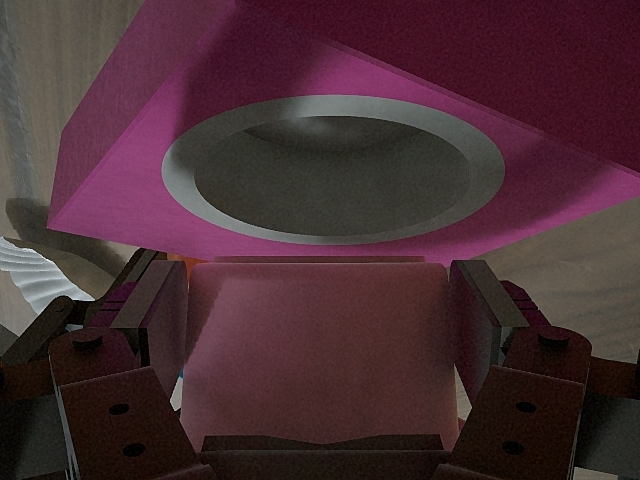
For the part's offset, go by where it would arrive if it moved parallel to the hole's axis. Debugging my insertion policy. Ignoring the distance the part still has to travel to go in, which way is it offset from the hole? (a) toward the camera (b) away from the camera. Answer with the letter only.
b
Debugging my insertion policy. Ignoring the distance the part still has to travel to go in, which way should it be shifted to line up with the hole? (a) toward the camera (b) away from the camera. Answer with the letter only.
a
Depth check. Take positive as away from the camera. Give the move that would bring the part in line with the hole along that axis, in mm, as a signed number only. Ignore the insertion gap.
-5.4
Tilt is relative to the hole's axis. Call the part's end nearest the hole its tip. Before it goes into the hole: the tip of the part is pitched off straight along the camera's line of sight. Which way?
Toward the lens
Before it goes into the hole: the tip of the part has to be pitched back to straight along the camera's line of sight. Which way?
Away from the lens
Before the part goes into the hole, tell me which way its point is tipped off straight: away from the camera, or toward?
Toward
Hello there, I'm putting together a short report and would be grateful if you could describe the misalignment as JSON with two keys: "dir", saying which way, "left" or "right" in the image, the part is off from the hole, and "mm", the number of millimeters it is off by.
{"dir": "left", "mm": 3.1}
